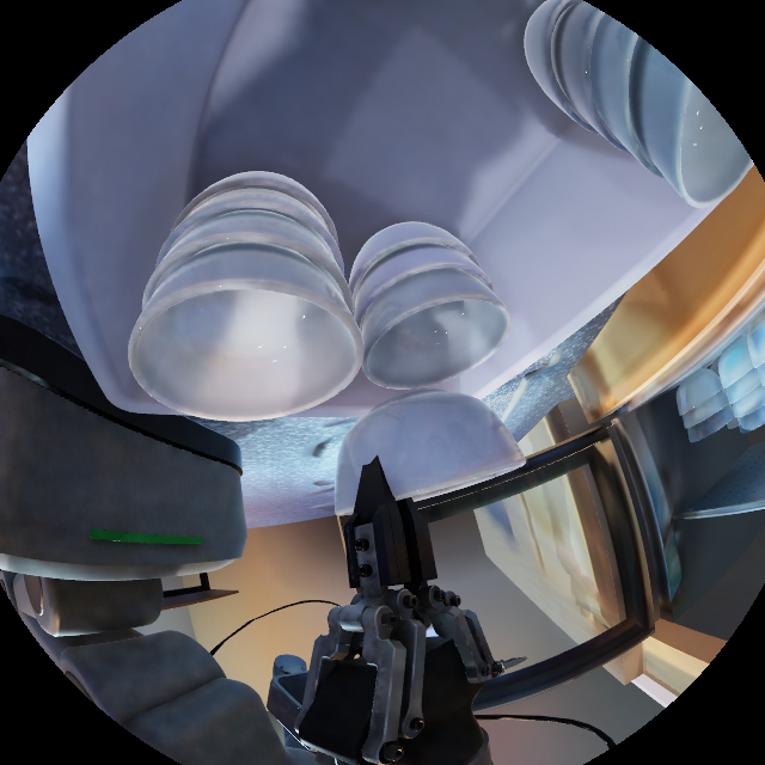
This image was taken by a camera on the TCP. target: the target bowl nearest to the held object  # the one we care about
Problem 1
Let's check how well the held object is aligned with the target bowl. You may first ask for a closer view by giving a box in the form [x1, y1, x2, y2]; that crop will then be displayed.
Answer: [150, 170, 580, 600]
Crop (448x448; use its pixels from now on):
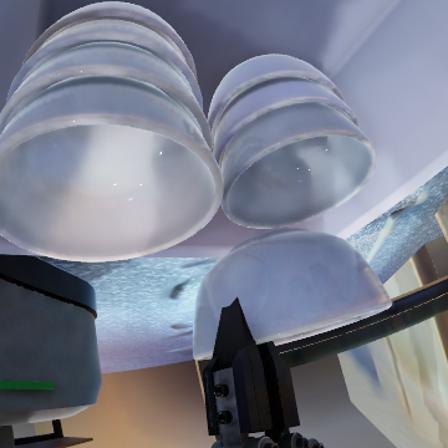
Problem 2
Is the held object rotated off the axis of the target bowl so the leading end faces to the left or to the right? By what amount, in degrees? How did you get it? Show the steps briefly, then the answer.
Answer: Leading end at (270, 249)
50 mm back along its center line: (292, 330)
If it were straight, that would be at (293, 329)
The difference has a component of 1.4 px to the left
At about 1.79 px/mm, that's 1.4 / 1.79 = 0.8 mm
Its back end leans asin(0.8 / 50) = 1° that way, so its leading end points to the right
Final answer: 1° right
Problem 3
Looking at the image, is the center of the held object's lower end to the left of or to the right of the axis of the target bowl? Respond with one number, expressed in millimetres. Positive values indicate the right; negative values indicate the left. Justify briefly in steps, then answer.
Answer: Leading end at (270, 249), target bowl at (303, 189)
Gap along the axis ≈ 38.3 mm
Pushed straight in, it lands at (255, 196)
Its miss has a component of 47.7 px to the left
Scale that way ≈ 1.49 px/mm
Offset = 47.7 / 1.49 = 32.0 mm
Final answer: -32.0
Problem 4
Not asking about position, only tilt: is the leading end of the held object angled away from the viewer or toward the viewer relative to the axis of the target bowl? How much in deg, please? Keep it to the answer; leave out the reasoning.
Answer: 1° toward
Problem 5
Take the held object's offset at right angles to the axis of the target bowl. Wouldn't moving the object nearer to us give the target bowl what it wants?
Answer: No
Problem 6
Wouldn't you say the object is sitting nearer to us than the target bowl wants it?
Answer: Yes
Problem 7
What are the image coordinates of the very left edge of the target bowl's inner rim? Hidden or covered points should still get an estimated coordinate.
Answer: (230, 214)
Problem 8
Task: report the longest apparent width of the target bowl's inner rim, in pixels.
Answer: 154
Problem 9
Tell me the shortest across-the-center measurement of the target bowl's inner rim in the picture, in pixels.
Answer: 77
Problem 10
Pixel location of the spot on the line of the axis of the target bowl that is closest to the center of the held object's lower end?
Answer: (321, 238)
